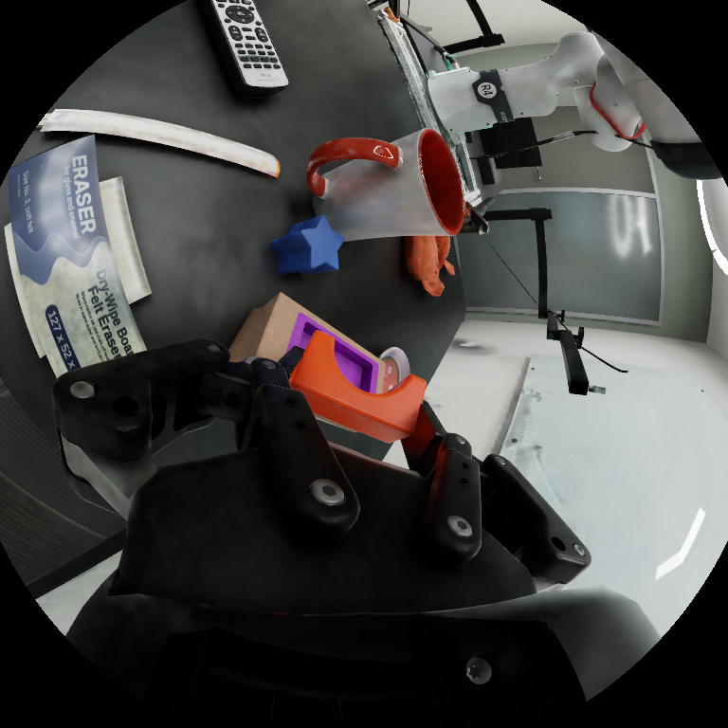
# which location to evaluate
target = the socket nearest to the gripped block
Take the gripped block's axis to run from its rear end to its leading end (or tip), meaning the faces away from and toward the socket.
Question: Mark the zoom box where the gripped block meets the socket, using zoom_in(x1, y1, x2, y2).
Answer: zoom_in(160, 270, 450, 560)
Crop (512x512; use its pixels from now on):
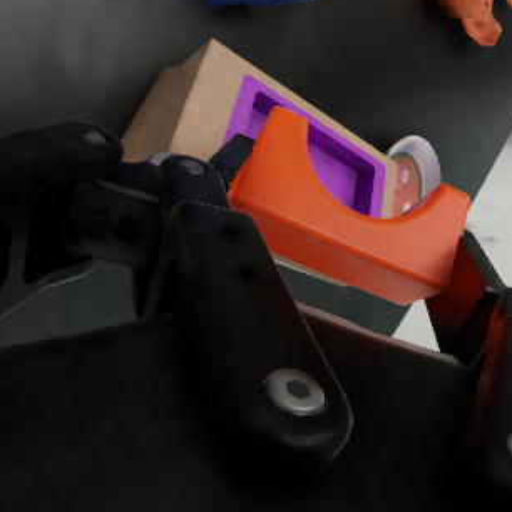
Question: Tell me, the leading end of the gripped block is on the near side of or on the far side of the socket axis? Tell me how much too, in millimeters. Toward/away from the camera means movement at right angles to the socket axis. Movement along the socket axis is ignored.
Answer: Near side, 27.8 mm
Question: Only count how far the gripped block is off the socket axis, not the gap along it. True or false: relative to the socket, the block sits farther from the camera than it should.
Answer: False
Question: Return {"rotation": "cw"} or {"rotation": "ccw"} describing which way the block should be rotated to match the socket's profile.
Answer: {"rotation": "ccw"}
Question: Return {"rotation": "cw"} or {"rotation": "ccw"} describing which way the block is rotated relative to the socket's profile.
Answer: {"rotation": "cw"}
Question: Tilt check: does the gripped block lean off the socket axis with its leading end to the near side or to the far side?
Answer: Far side
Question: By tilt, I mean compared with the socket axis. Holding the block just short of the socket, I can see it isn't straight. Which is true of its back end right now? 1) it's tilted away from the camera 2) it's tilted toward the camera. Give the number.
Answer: 2
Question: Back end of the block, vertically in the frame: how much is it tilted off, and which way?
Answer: 14°, up
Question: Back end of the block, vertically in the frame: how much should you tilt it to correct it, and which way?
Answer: 14°, down
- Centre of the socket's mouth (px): (314, 168)
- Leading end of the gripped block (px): (330, 228)
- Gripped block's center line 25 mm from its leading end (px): (356, 202)
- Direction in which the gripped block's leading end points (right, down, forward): [-0.32, 0.39, 0.86]
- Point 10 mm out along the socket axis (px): (332, 161)
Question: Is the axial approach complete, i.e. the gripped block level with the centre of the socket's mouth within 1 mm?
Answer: No
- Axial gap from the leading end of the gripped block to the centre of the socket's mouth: 26.1 mm
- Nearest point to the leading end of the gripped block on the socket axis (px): (363, 148)
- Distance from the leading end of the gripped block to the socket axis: 35.0 mm
